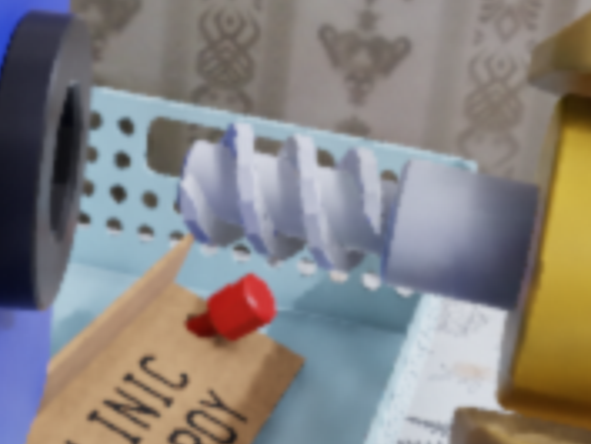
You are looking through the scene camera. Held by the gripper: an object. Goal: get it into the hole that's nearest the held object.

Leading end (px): (187, 175)
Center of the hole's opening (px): (66, 161)
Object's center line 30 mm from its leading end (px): (550, 253)
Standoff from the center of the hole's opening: 9.7 mm
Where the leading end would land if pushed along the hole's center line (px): (64, 164)

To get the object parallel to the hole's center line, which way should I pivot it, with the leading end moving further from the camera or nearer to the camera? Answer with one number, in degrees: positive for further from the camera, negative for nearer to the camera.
-10

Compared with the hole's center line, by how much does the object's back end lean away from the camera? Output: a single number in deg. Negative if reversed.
-10

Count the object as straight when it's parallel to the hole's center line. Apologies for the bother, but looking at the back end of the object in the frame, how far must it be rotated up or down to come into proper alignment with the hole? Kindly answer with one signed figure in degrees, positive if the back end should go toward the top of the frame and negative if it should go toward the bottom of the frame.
+7°

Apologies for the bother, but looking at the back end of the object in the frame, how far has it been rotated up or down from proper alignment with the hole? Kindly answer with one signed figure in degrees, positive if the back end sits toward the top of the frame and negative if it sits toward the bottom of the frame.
-7°
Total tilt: 12°
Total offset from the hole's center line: 0.9 mm
